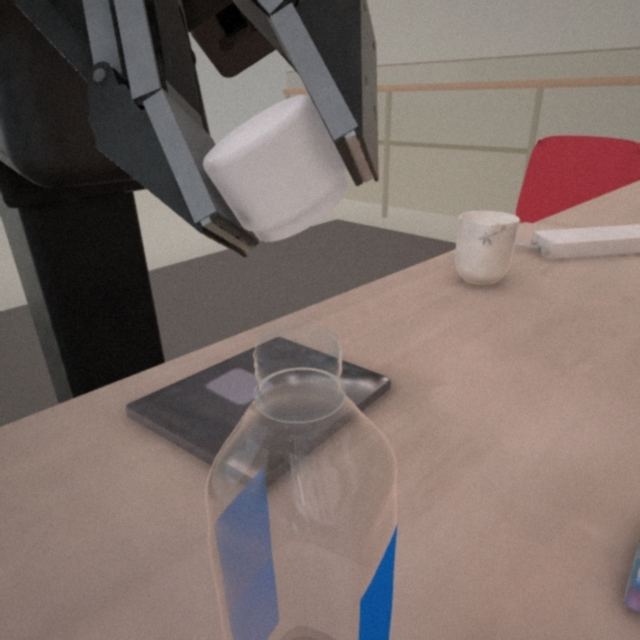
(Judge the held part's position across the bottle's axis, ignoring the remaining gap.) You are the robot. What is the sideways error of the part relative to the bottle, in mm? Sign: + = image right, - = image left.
+2.9 mm
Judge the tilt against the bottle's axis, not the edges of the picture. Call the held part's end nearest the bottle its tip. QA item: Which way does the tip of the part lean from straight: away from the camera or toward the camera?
The tip leans 9° away from the camera.
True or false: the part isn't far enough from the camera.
False
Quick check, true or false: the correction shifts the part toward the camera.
True
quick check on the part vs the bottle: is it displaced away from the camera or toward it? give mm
away from the camera, 4.6 mm
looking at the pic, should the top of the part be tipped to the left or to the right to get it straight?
right
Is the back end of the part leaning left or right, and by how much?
Left, 28°
